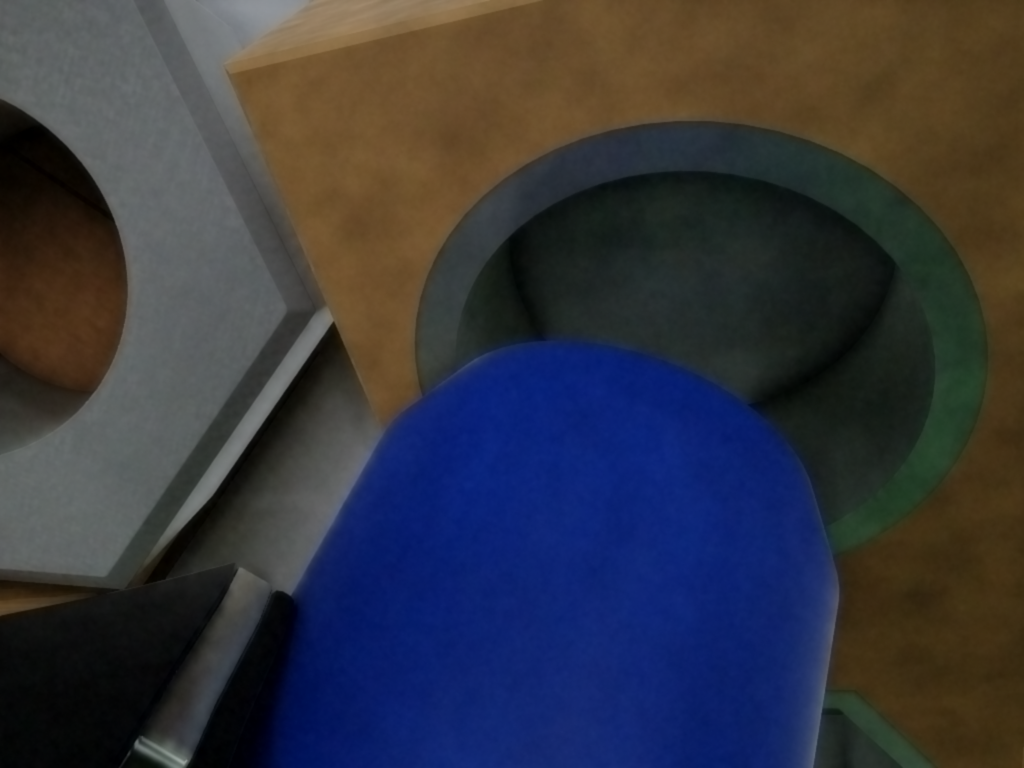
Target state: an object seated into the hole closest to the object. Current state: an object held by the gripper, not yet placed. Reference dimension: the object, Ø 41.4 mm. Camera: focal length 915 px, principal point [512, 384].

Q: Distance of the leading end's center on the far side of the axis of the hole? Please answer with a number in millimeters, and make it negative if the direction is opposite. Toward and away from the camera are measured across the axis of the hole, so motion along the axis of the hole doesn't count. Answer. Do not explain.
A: 4.8
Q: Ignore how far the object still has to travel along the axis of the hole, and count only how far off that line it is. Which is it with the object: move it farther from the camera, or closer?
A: Move it closer to the camera, 4.8 mm.
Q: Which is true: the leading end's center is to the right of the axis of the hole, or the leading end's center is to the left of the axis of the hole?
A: Left
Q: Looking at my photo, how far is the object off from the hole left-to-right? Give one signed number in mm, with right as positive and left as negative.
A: -5.0 mm
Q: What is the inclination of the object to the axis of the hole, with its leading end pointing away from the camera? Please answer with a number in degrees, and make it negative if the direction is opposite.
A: -13
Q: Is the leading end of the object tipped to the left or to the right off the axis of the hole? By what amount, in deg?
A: Right, 9 deg
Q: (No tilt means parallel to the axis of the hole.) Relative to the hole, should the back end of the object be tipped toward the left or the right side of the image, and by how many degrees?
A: Toward the right side, 9 degrees
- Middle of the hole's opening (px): [681, 390]
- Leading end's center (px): [616, 476]
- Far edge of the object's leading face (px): [612, 574]
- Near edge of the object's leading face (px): [621, 341]
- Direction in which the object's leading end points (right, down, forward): [0.35, -0.72, 0.60]
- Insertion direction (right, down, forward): [0.20, -0.59, 0.78]
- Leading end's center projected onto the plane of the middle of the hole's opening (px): [625, 421]
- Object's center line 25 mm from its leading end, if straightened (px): [576, 709]
